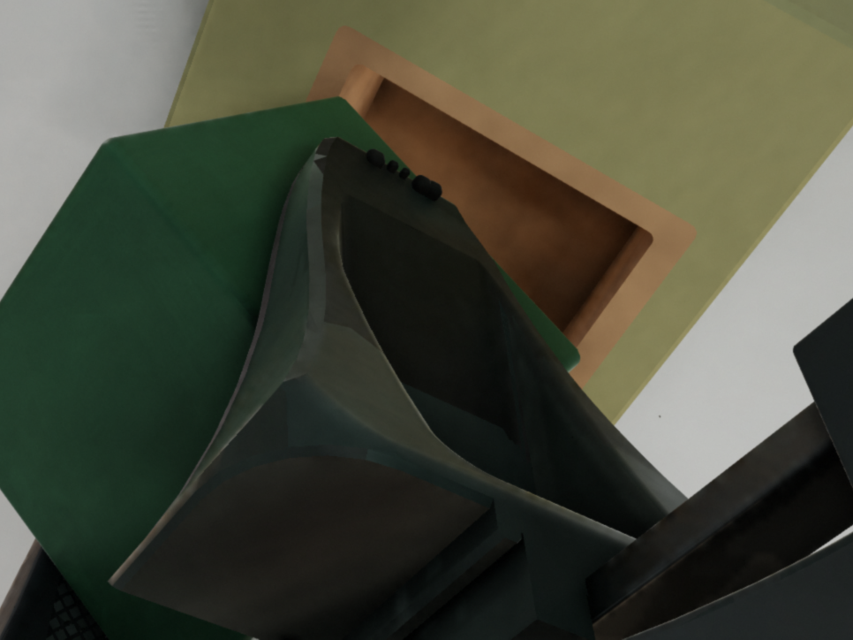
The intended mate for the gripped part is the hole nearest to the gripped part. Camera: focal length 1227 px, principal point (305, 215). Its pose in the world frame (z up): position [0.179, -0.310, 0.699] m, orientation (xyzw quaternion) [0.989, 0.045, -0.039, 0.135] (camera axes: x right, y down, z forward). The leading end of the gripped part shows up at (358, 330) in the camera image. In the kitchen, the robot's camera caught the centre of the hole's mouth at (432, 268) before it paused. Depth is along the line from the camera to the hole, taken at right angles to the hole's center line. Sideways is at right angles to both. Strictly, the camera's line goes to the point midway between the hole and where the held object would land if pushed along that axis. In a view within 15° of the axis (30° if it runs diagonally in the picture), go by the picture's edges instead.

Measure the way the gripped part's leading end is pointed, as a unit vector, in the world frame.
[0.48, 0.00, -0.88]
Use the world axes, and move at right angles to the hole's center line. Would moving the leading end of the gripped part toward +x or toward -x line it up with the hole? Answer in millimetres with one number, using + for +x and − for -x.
3.9
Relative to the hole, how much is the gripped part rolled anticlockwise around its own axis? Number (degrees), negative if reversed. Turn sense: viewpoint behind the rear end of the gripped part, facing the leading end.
-9
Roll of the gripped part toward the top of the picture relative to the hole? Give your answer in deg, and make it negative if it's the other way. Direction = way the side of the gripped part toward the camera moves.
-9
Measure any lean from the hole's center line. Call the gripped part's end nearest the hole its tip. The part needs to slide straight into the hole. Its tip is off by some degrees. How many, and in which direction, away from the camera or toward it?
8 degrees, away from the camera.
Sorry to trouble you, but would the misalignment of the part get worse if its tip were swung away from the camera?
Yes
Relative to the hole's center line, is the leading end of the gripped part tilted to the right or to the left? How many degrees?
right, 16 degrees
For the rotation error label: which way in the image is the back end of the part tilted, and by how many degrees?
Left, 16°
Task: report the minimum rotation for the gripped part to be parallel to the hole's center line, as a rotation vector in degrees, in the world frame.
[13, 10, 7]
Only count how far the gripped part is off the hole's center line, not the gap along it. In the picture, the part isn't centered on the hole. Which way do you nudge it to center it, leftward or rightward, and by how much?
Rightward, 3.8 mm
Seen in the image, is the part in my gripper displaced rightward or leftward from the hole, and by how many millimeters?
Leftward, 3.8 mm
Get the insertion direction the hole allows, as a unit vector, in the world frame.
[0.31, 0.26, -0.91]
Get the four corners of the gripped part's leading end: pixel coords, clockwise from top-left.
(343, 90), (588, 355), (373, 554), (174, 310)
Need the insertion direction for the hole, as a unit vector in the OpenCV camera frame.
[0.41, -0.46, 0.79]
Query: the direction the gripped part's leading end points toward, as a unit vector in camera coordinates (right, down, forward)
[0.56, -0.18, 0.81]
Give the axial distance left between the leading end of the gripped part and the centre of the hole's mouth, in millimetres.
20.5 mm
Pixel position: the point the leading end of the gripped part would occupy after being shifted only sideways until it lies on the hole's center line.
(385, 337)
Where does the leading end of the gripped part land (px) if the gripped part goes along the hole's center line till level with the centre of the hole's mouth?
(407, 261)
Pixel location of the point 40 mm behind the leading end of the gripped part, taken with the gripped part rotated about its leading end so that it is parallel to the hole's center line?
(232, 506)
